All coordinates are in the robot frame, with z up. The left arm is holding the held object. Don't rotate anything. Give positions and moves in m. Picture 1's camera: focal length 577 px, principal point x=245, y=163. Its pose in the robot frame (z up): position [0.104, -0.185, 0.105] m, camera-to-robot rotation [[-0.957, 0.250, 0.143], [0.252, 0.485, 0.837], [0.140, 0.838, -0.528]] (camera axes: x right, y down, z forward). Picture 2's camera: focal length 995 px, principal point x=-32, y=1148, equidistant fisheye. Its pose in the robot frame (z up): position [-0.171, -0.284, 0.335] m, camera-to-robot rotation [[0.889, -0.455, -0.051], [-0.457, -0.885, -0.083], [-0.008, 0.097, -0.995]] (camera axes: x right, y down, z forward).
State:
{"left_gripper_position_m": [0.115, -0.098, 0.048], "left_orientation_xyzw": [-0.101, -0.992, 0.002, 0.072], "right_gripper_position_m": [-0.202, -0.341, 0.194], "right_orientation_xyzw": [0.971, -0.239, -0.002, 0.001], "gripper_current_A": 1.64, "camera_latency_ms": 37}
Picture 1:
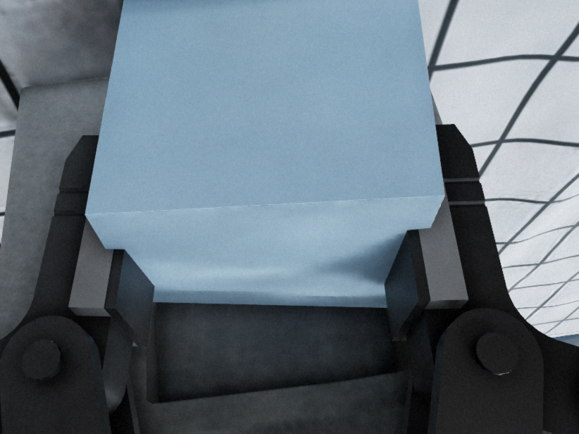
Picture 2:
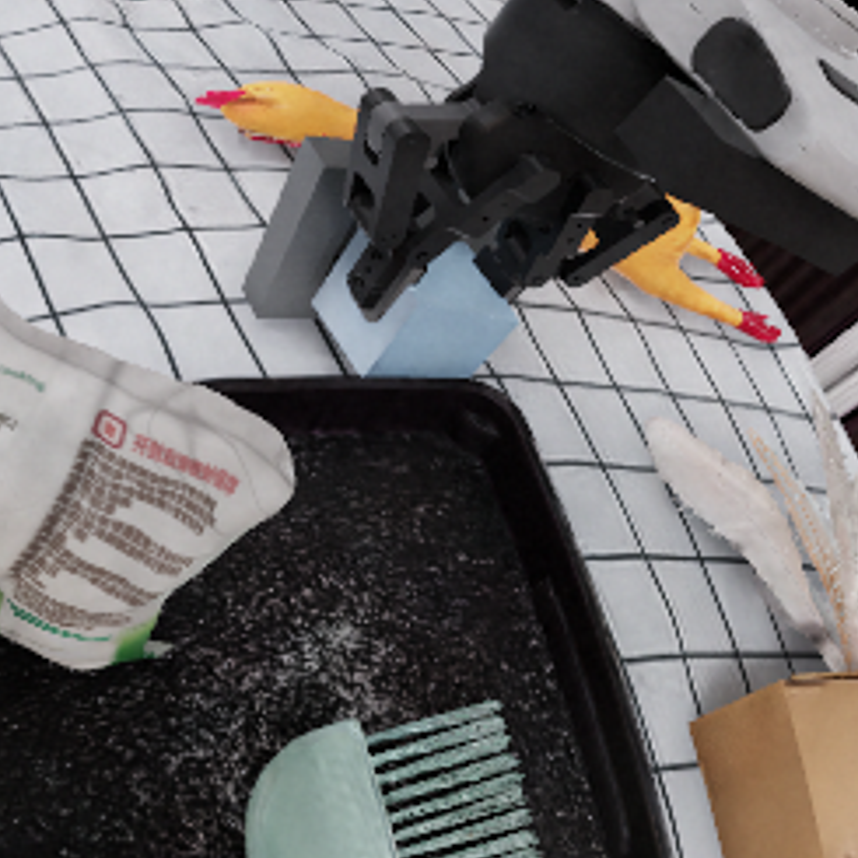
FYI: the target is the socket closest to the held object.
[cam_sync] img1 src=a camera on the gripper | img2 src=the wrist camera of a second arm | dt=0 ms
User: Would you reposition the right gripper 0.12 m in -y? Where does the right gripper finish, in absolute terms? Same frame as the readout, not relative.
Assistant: [-0.202, -0.461, 0.194]
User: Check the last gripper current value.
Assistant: 1.64 A
